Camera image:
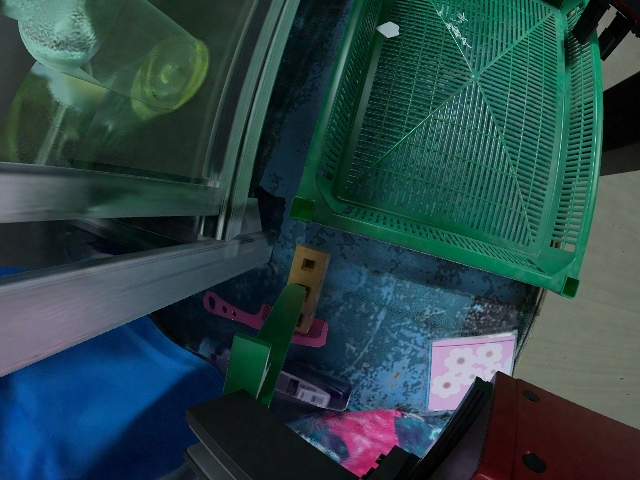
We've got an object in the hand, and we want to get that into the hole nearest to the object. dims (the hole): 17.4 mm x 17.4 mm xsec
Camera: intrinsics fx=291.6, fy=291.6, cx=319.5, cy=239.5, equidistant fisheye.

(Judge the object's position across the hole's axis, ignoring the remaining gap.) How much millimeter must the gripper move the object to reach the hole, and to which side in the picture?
3.7 mm to the right
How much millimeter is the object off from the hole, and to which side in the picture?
3.7 mm to the left
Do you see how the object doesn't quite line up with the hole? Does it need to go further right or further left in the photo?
It needs to go further right.
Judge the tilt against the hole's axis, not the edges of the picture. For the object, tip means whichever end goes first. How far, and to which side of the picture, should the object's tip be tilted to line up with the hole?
8° to the right
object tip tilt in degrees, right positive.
-8
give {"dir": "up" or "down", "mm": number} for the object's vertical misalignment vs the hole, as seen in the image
{"dir": "up", "mm": 1.9}
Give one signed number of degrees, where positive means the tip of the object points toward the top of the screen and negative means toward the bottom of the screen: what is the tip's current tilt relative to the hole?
3
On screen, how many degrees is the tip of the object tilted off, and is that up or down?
3°, up
